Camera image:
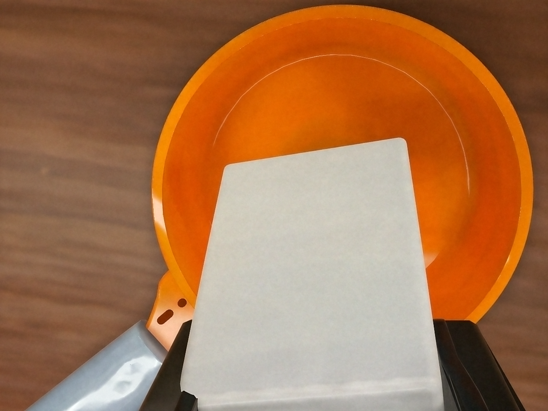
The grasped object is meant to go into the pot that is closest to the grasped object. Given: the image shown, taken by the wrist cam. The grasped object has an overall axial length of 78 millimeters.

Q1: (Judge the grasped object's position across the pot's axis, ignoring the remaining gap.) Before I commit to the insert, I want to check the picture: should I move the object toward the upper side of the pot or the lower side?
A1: Move it toward the upper side in the picture.
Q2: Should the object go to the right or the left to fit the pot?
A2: It should go to the right.
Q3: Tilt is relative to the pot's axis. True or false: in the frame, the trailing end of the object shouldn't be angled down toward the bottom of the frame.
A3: True
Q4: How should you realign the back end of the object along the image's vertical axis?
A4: Tilt it up
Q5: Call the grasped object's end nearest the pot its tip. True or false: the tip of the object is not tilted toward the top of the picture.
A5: False
